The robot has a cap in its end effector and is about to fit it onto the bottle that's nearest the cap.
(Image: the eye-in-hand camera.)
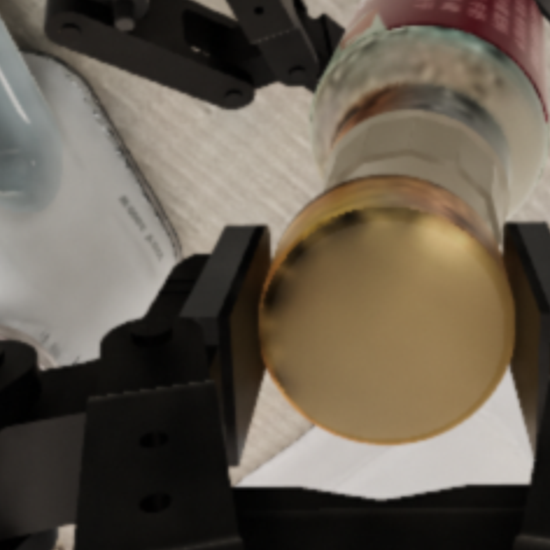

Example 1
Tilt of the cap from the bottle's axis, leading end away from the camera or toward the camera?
away
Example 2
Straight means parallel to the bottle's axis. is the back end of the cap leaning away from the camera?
no
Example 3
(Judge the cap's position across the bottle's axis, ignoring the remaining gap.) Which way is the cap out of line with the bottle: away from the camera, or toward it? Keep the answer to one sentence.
It is out of line away from the camera.
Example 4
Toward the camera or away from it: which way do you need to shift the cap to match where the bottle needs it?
Toward
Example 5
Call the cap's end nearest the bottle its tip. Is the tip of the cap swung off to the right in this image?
No.
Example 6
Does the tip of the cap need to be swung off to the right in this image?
Yes.
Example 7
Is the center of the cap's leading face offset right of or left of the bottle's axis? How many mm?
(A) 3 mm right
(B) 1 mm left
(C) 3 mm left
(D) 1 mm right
B
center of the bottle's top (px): (407, 231)
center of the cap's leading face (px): (387, 286)
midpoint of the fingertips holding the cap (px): (386, 290)
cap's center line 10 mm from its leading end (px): (387, 310)
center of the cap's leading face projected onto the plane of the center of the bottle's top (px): (397, 240)
